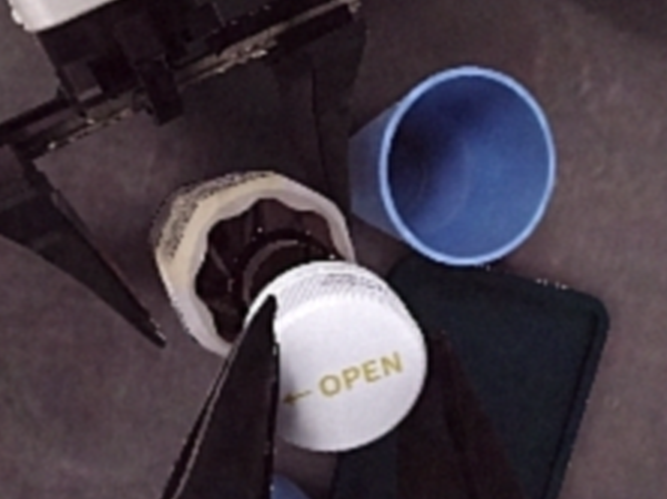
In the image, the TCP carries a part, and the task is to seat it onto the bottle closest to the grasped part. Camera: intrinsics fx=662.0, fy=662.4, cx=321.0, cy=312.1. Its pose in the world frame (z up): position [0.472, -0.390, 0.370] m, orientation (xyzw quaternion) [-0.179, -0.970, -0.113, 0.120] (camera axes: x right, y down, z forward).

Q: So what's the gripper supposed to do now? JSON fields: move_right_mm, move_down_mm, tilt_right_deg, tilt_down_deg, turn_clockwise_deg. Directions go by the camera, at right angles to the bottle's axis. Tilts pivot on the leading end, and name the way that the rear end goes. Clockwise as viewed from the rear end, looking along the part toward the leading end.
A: {"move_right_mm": 7.4, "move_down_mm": -0.7, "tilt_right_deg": 5, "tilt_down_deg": -14, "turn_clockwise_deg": 0}
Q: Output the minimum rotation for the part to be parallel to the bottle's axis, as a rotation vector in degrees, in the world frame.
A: [12, -9, 0]
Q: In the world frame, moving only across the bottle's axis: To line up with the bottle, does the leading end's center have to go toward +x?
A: no
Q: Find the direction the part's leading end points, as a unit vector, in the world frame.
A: [-0.16, -0.20, -0.97]
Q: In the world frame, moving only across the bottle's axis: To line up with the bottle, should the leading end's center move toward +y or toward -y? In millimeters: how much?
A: 1.8 mm +y
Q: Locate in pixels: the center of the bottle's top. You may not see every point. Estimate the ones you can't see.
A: (297, 292)
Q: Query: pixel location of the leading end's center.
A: (324, 337)
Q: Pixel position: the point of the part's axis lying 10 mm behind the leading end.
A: (335, 364)
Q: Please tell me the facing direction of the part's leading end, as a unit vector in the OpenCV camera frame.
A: [-0.18, -0.41, 0.89]
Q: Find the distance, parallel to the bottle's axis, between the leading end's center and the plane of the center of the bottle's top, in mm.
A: Hard to tell at this size: roughly 39 to 57 mm. A closer look would settle it.
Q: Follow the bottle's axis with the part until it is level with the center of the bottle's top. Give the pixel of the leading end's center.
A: (269, 295)
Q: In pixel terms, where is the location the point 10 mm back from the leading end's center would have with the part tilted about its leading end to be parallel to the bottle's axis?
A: (340, 350)
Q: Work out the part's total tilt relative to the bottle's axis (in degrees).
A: 15
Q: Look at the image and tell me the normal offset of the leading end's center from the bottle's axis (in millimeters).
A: 7.4
